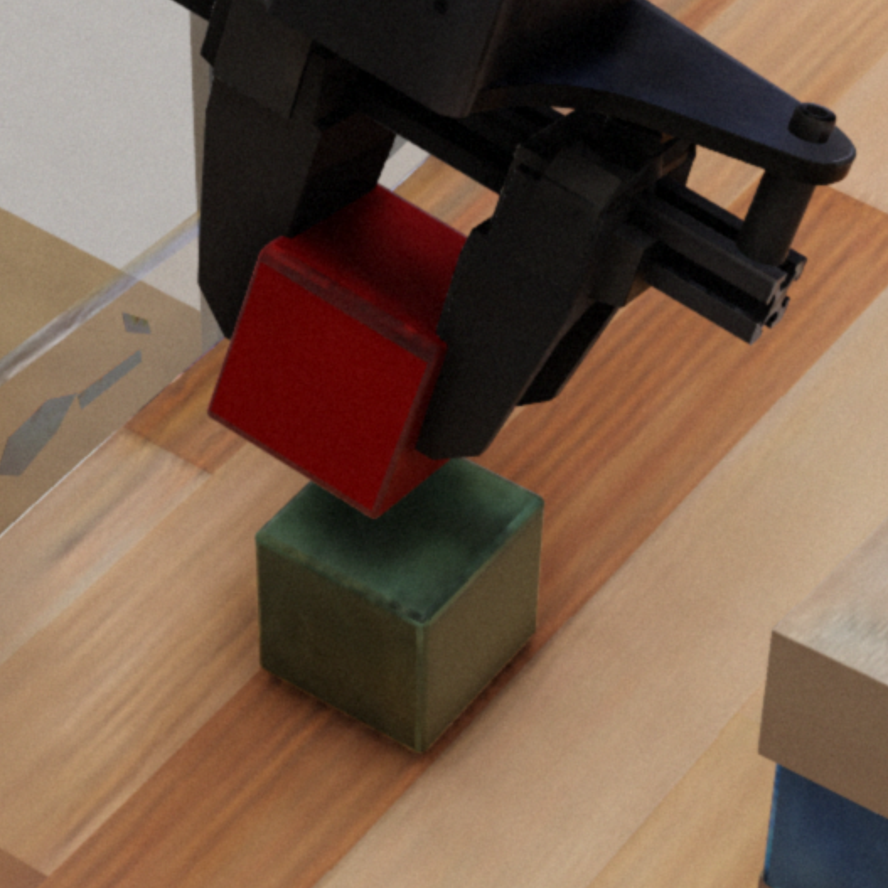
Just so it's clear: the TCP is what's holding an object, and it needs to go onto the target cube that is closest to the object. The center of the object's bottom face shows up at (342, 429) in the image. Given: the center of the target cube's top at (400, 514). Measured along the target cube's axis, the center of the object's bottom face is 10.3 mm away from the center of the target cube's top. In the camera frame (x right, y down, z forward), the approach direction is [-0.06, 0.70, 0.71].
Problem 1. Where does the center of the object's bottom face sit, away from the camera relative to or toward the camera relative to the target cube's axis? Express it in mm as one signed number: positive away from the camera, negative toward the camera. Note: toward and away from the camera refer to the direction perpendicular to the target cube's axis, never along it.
6.3
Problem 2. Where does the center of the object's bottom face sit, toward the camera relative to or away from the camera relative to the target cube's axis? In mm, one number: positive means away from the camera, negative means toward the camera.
6.3
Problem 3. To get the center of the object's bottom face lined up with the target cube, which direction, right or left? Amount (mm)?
Right, 8.2 mm
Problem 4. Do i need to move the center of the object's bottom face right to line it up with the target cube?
Yes
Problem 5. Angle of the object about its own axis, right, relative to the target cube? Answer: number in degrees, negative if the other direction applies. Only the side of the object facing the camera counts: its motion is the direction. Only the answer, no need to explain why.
3
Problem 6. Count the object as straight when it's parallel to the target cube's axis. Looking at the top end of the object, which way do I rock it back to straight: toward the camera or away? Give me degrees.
Toward the camera, 9°
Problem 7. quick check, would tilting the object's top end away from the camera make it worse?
yes
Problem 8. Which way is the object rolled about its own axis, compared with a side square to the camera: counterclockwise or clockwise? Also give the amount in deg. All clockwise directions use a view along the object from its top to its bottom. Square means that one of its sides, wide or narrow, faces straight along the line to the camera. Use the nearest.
Clockwise, 20 degrees
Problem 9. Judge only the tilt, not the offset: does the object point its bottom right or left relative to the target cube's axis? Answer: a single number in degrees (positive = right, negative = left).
-16
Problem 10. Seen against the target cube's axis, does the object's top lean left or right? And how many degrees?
Right, 16 degrees
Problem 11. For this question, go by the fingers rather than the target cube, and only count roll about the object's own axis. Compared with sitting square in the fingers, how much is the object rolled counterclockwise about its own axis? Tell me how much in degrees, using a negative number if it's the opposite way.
1
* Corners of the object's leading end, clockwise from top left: (202, 419), (314, 339), (478, 439), (372, 525)
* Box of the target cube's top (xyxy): [249, 409, 549, 625]
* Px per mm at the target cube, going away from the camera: 5.1
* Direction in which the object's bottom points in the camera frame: [-0.33, 0.76, 0.56]
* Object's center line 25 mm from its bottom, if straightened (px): (343, 295)
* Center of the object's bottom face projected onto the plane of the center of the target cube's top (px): (342, 481)
